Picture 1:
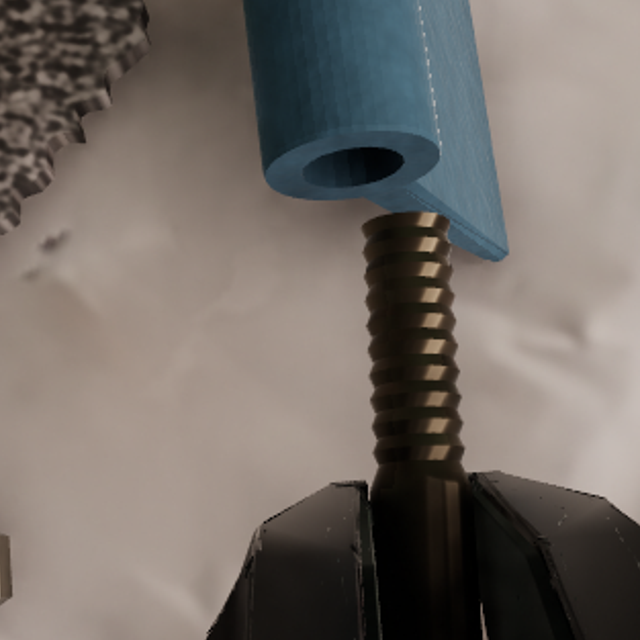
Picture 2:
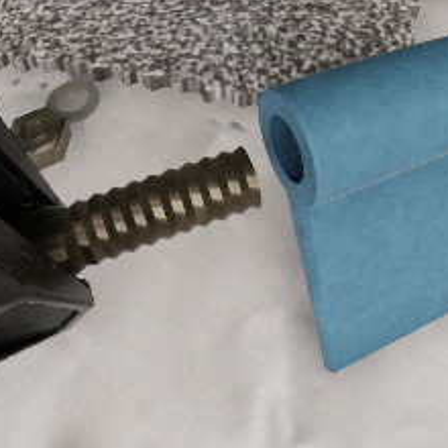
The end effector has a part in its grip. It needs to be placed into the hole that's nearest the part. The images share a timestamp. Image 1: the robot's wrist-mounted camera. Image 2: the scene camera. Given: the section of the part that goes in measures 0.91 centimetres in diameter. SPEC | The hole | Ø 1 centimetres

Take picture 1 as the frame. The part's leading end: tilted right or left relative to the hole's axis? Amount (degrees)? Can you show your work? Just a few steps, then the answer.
Leading end at (405, 226)
30 mm back along its center line: (424, 550)
If it were straight, that would be at (451, 548)
The difference has a component of 26.6 px left
At about 11.36 px/mm, that's 26.6 / 11.36 = 2.3 mm
Its rear end leans asin(2.3 / 30) = 4° that way, so its leading end points right
=> right, 4°

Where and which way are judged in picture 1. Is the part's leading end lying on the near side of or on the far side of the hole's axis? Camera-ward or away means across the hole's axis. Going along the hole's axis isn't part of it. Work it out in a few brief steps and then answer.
Picture 1: leading end at (405, 226), hole at (352, 168)
Picture 2: leading end at (249, 177), hole at (285, 149)
Let g be the gap along the axis, d the offset away from picture 1's camera, and s the offset to the right in picture 1
s ≈ 4.2 mm
In picture 1 it looks 6.0 mm out along the axis: 0.93 g + 0.36 d - 0.01 s = 6.0
In picture 2 it looks 1.7 mm across the axis (down is positive): 0.64 d + 0.77 s = 1.7
Solving: g = 7.4 mm, d = -2.4 mm
=> near side
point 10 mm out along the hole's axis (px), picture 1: (365, 266)
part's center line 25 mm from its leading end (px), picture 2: (57, 243)
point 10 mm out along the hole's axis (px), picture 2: (218, 175)
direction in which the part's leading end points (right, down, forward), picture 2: [0.89, -0.34, 0.30]
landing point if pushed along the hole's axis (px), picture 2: (301, 157)
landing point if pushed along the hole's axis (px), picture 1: (394, 152)

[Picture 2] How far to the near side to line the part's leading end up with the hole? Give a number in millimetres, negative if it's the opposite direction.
-4.5

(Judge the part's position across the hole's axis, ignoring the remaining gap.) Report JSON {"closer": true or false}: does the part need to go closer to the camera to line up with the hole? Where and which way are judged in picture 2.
{"closer": false}
